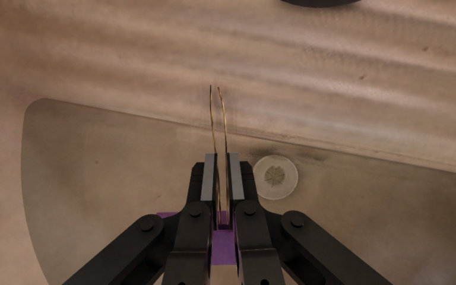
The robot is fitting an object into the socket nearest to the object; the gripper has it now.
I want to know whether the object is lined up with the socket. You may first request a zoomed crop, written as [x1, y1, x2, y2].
[180, 160, 280, 260]
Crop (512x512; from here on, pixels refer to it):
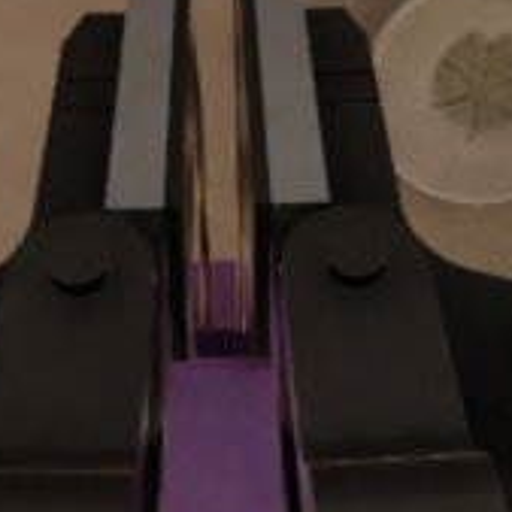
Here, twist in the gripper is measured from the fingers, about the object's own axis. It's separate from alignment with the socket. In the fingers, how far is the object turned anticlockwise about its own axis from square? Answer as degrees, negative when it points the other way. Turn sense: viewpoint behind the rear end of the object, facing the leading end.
-3
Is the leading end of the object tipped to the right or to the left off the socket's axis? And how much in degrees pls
1° right
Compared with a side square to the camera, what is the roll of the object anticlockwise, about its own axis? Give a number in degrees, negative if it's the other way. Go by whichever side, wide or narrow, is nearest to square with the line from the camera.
-4
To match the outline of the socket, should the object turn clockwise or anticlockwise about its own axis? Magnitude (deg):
1° anticlockwise
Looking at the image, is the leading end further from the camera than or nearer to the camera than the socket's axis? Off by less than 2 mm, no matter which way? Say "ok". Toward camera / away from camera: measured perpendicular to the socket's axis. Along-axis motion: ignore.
further
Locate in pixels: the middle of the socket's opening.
(225, 343)
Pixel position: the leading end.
(223, 325)
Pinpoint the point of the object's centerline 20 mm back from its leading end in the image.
(214, 168)
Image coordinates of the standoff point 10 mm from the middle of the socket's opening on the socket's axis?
(222, 264)
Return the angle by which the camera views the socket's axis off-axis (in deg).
61
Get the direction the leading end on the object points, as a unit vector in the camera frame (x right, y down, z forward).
[0.05, 0.99, 0.13]
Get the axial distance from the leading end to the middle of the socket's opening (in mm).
0.9
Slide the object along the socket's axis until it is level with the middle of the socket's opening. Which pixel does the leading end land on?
(223, 332)
